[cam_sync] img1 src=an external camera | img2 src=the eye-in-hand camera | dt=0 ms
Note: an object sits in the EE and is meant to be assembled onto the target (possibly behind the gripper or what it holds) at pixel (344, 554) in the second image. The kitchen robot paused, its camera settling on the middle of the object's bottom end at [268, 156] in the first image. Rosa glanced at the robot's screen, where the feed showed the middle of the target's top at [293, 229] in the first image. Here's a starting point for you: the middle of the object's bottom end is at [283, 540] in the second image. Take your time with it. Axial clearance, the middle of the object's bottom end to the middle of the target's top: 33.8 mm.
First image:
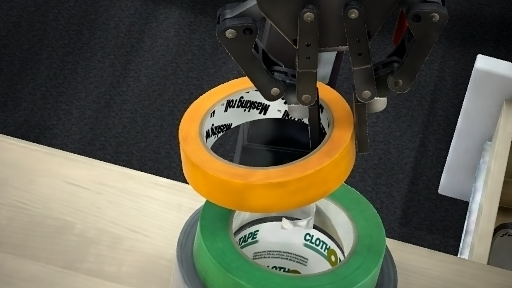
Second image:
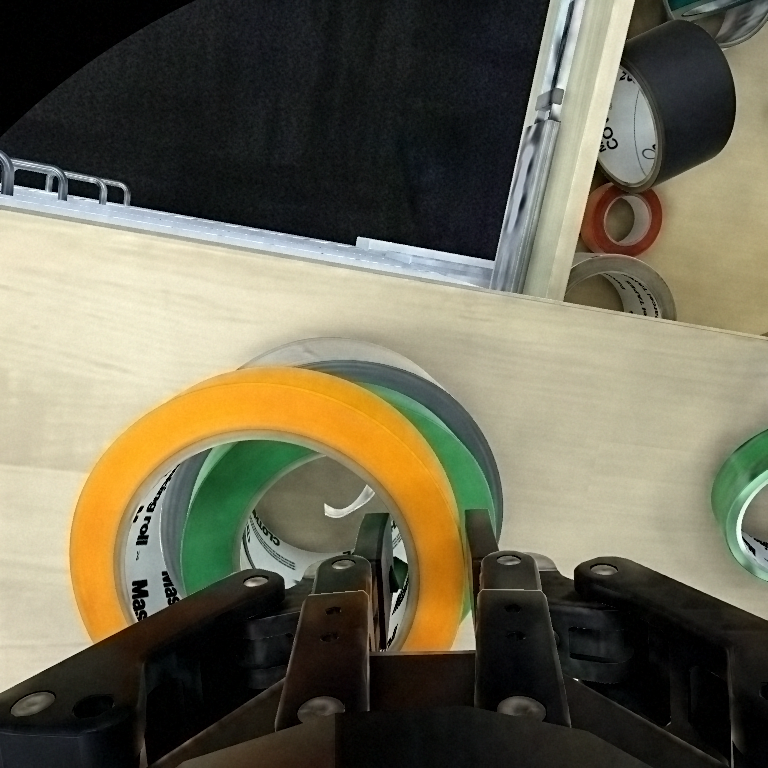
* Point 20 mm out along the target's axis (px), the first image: [298, 206]
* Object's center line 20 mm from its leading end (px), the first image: [266, 131]
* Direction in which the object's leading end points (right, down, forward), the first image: [0.08, 0.78, 0.62]
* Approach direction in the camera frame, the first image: [-0.15, 0.74, 0.65]
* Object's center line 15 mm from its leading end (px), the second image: [272, 564]
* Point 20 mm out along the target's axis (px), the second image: [351, 583]
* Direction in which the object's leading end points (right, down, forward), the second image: [0.06, -0.21, 0.98]
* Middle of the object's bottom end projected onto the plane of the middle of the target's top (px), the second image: [282, 494]
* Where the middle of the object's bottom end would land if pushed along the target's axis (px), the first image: [260, 197]

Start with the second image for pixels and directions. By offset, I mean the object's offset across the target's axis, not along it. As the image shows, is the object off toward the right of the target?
No

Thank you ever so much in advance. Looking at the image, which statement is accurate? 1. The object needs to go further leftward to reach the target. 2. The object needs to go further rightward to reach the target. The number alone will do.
2

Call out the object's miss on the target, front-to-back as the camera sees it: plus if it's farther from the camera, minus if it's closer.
-27.0 mm

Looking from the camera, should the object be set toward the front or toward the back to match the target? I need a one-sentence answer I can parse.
It should be set toward the back.

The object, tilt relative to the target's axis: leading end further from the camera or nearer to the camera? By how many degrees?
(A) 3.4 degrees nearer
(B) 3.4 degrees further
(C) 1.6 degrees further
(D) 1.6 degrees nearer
B

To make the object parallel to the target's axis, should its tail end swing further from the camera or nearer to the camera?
Further

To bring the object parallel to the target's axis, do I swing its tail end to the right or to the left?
Right

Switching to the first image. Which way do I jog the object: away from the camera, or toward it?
toward

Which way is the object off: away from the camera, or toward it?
away
